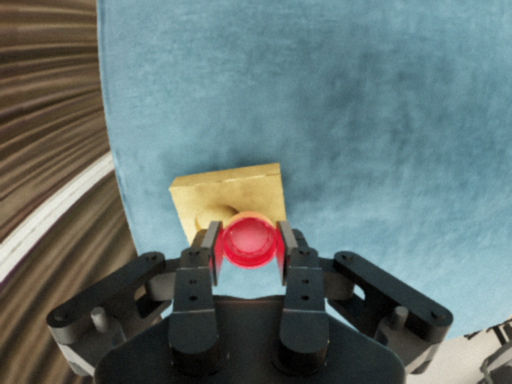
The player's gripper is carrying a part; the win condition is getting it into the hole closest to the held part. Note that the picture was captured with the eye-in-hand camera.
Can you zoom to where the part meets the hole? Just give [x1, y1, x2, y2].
[180, 120, 380, 320]
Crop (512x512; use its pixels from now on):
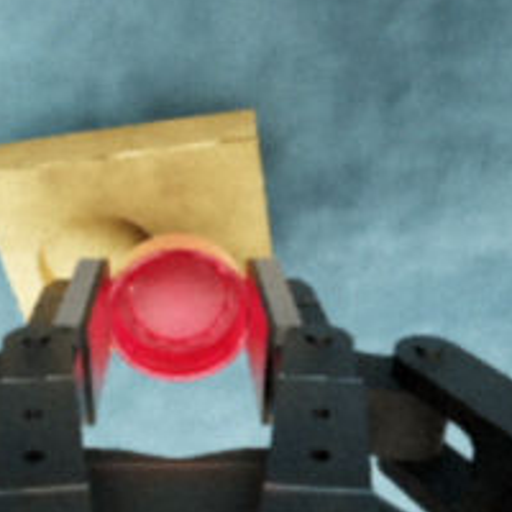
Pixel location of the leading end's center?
(177, 295)
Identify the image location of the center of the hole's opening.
(102, 270)
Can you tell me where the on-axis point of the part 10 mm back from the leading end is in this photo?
(178, 314)
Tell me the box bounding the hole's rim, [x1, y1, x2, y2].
[37, 213, 168, 321]
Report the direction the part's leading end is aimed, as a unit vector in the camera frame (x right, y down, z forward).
[-0.04, -0.27, 0.96]
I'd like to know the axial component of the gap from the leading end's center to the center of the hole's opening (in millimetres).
19 mm
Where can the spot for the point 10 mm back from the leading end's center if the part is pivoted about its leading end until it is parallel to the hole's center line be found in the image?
(174, 323)
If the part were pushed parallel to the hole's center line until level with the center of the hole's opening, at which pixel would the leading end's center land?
(181, 249)
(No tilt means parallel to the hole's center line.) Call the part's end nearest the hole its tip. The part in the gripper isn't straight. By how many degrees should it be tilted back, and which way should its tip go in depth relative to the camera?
14°, tip toward the camera
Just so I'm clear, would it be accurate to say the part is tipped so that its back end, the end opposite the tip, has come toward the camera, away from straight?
Yes
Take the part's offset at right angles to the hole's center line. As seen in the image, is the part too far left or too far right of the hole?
Too far right
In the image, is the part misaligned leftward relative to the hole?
No
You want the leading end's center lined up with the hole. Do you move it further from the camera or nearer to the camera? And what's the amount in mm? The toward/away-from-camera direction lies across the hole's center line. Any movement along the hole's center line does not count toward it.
further, 11 mm
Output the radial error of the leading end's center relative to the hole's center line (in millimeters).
23 mm
